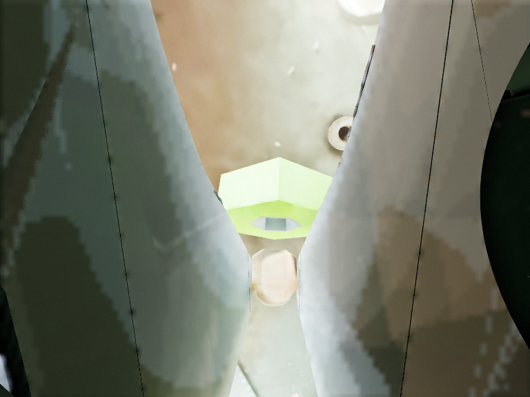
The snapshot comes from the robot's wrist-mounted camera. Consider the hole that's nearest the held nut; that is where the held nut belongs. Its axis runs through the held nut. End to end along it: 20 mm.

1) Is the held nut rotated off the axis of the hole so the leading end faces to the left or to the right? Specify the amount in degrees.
Left, 1°
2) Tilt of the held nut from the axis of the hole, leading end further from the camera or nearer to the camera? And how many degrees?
Further, 8°
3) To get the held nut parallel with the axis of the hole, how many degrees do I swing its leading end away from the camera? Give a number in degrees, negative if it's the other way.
-8
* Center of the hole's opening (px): [275, 224]
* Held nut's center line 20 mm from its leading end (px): [273, 304]
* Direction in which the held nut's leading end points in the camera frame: [0.04, -0.85, 0.53]
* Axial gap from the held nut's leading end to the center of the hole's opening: 14 mm
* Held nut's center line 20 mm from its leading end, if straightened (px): [272, 304]
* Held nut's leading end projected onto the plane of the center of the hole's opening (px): [275, 224]
